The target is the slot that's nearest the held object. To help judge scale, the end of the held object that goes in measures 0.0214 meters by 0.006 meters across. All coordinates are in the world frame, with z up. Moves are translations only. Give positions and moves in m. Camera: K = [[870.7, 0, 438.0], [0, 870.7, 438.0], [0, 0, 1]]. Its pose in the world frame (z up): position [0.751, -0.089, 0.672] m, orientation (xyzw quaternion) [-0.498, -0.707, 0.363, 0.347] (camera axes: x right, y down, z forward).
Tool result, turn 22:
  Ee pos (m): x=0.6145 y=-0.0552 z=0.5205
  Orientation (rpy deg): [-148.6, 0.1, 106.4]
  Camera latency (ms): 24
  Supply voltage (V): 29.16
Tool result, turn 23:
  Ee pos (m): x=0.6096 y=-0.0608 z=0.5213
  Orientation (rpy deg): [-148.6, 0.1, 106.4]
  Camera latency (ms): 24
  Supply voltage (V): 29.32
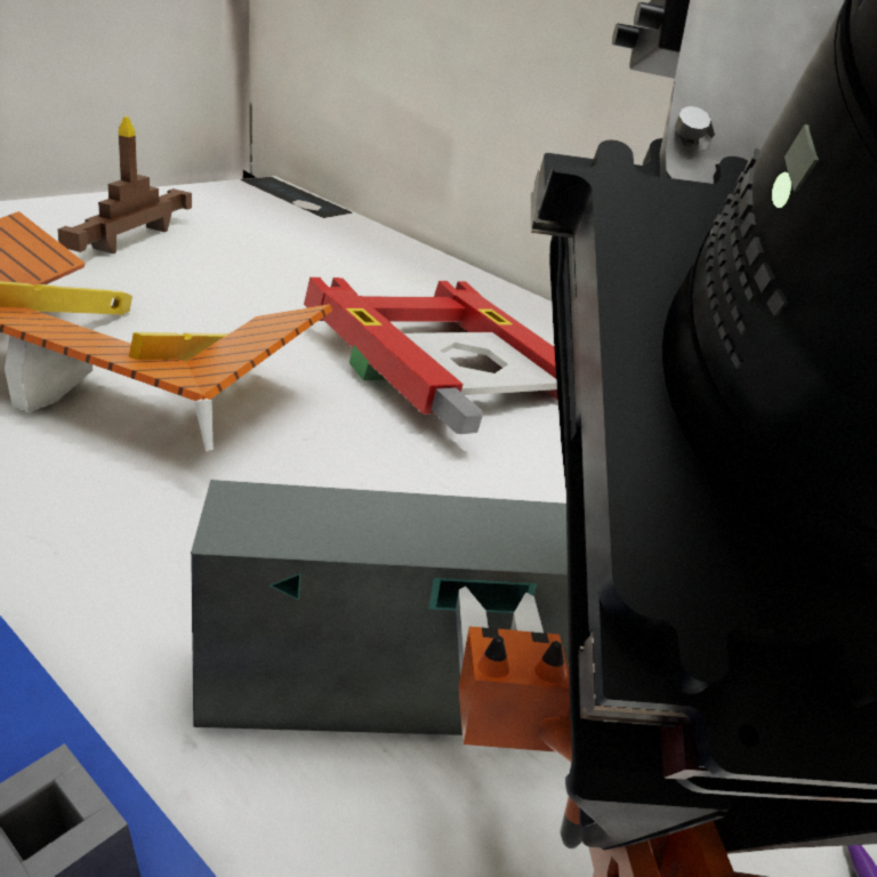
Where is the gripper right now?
x=0.6096 y=-0.0608 z=0.5213

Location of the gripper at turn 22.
x=0.6145 y=-0.0552 z=0.5205

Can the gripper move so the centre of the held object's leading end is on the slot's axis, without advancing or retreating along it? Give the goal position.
x=0.6106 y=-0.0637 z=0.5208
